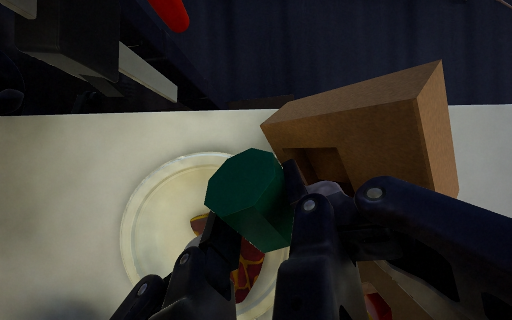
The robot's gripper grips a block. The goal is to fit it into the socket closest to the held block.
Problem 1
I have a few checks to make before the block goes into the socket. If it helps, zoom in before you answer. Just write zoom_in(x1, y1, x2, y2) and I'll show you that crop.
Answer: zoom_in(200, 20, 450, 270)
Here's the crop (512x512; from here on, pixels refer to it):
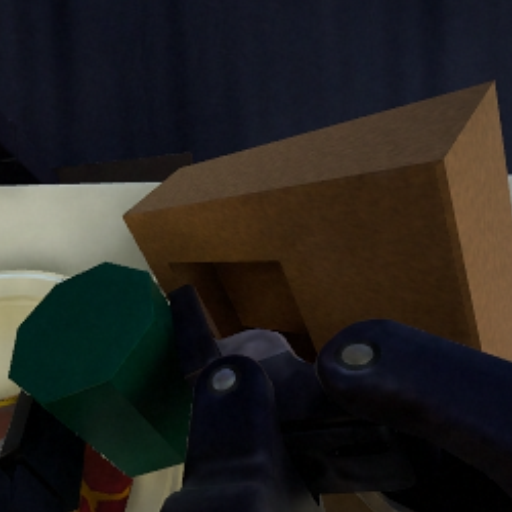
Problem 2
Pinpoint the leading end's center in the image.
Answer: (158,314)
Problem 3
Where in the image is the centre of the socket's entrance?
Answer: (242,318)
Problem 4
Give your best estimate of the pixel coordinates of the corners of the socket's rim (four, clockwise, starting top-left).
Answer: (167,262), (279,260), (328,382), (217,357)
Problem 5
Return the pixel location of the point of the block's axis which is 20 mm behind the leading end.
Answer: (115,372)
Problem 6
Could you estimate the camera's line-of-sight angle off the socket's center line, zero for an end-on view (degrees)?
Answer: 55
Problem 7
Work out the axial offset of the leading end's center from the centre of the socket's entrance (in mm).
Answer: 20
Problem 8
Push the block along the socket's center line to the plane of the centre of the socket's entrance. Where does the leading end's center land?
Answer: (200,271)
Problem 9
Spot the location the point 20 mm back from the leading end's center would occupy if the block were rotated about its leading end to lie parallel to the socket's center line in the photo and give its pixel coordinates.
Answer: (110,365)
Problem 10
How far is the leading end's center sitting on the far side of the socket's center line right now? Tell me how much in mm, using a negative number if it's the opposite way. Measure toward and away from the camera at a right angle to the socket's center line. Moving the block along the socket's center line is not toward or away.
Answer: -5
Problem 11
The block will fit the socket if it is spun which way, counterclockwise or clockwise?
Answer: counterclockwise
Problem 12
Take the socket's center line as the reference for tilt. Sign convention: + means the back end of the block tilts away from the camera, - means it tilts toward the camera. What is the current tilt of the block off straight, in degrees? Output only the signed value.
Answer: +9
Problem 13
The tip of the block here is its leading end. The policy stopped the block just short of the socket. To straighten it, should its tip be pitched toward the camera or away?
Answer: Its tip should be pitched away from the camera.
